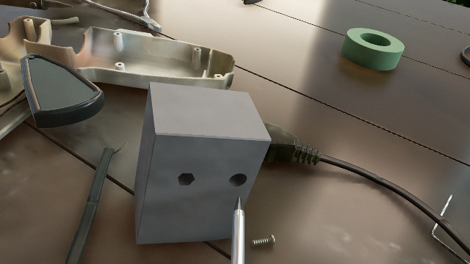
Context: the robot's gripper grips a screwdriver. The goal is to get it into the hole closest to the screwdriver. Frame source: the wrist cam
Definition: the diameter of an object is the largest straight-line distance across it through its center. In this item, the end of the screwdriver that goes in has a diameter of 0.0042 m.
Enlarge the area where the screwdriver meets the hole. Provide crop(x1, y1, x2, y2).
crop(170, 154, 280, 264)
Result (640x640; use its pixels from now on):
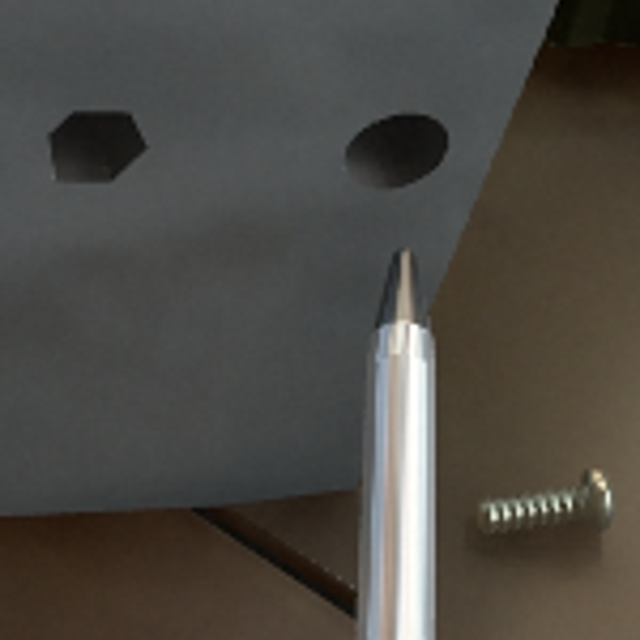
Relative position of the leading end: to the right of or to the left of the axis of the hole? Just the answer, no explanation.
left
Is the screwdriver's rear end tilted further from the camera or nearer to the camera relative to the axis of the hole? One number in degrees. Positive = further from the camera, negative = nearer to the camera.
-4
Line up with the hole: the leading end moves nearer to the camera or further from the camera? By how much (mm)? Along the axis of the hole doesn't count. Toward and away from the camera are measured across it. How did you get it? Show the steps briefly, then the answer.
Leading end at [403, 254], hole at [396, 152]
Gap along the axis ≈ 4.2 mm
Pushed straight in, it lands at [387, 205]
Its miss has a component of 48.1 px further from the camera
Scale that way ≈ 10.09 px/mm
Offset = 48.1 / 10.09 = 4.8 mm
=> nearer, 4.8 mm
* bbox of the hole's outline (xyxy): [343, 113, 449, 189]
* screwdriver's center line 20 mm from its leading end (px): [399, 528]
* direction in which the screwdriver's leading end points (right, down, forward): [0.02, -0.63, 0.78]
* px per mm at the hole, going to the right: 15.6
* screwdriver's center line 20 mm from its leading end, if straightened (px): [491, 521]
